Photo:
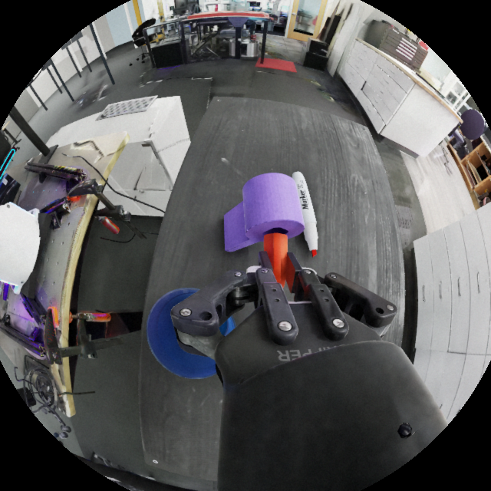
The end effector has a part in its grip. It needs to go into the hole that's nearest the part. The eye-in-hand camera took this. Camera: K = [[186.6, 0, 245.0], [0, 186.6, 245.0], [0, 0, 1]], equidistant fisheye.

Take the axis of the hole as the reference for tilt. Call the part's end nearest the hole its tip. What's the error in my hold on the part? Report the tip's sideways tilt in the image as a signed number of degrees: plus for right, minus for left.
6°
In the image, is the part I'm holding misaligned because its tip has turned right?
Yes
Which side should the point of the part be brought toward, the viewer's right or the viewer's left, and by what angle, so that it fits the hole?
The viewer's left, 6°
